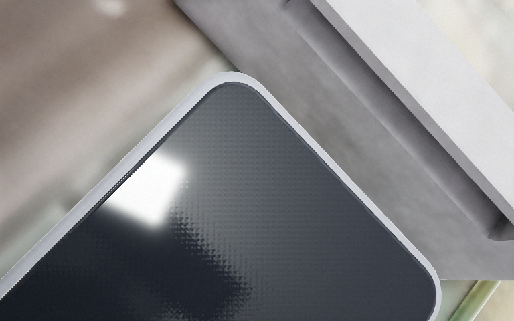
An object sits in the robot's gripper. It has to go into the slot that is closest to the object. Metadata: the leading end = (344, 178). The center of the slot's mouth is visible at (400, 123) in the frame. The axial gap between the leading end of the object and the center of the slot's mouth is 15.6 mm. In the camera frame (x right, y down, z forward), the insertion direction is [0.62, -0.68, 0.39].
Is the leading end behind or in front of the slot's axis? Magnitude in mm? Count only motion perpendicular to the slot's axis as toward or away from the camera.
6 mm behind
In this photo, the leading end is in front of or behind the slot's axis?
Behind
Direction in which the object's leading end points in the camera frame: [0.65, -0.70, 0.31]
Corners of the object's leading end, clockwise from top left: (237, 76), (250, 66), (447, 278), (424, 275)
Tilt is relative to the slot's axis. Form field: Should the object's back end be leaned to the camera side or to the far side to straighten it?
The back end should be leaned 4.8° to the camera side.
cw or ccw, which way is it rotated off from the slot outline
cw
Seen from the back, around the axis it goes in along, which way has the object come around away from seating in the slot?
Clockwise
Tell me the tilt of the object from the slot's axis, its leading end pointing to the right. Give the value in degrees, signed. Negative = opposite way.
+1.4
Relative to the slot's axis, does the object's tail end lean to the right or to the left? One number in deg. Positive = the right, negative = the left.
-1.4
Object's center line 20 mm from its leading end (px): (283, 249)
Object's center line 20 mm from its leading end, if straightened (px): (287, 248)
